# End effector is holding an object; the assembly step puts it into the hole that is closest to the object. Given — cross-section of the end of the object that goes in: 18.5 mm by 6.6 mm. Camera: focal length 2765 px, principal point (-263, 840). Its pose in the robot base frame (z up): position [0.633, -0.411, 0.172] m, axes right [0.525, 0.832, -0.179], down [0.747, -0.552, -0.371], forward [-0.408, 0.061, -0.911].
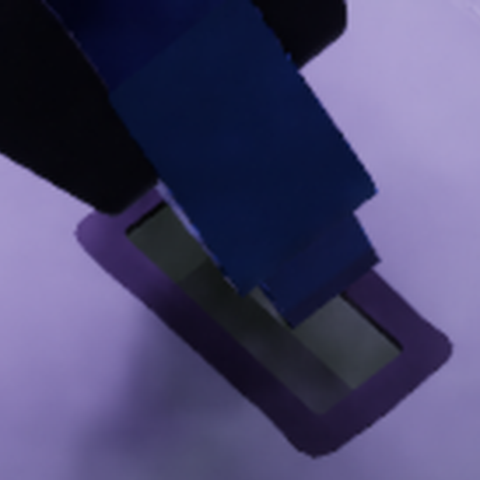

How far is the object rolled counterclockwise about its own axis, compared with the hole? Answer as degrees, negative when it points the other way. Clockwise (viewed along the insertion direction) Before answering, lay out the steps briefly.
Across its bottom, its midline runs from (210, 226) to (297, 158)
Matched to the hole, that would run from (215, 231) to (292, 153)
So it's rolled about 9° clockwise
So: -9

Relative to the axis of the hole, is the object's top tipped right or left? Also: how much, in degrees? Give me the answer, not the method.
15 deg left

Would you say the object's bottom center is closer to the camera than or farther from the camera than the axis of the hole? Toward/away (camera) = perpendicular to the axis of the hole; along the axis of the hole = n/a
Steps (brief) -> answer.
Bottom at (254, 192), hole at (260, 289)
Gap along the axis ≈ 9.5 mm
Pushed straight in, it lands at (255, 277)
Its miss has a component of 12.0 px farther from the camera
Scale that way ≈ 13.13 px/mm
Offset = 12.0 / 13.13 = 0.9 mm
So: Farther

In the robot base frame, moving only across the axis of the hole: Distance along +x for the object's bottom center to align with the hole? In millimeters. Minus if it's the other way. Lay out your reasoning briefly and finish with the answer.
Move right ≈ 0.3 mm, along [0.58, 0.81, 0.00]
Move farther from the camera ≈ -0.9 mm, along [-0.81, 0.58, 0.00]
x: 0.3 × 0.58 + -0.9 × -0.81 = 0.9 mm
So: 0.9

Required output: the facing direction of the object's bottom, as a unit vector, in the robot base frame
[0.04, 0.28, -0.96]

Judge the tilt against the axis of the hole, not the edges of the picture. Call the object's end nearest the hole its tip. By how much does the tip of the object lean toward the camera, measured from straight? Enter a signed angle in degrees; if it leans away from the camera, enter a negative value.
-8°

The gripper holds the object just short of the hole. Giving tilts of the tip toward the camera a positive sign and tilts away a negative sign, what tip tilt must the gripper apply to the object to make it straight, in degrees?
+8°

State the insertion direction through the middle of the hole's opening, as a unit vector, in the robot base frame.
[0.00, 0.00, -1.00]

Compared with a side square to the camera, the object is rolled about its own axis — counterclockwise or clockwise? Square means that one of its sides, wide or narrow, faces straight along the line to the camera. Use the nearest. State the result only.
Counterclockwise

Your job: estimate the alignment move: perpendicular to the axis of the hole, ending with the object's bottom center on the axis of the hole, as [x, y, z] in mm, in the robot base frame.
[0.9, -0.3, 0.0]

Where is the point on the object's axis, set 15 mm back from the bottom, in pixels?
(184, 79)

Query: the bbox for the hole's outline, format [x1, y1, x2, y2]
[119, 165, 408, 418]

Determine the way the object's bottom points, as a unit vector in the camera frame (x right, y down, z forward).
[0.43, 0.23, 0.87]

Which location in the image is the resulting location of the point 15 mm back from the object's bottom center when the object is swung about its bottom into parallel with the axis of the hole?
(251, 38)

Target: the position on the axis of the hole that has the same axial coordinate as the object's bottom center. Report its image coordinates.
(259, 204)
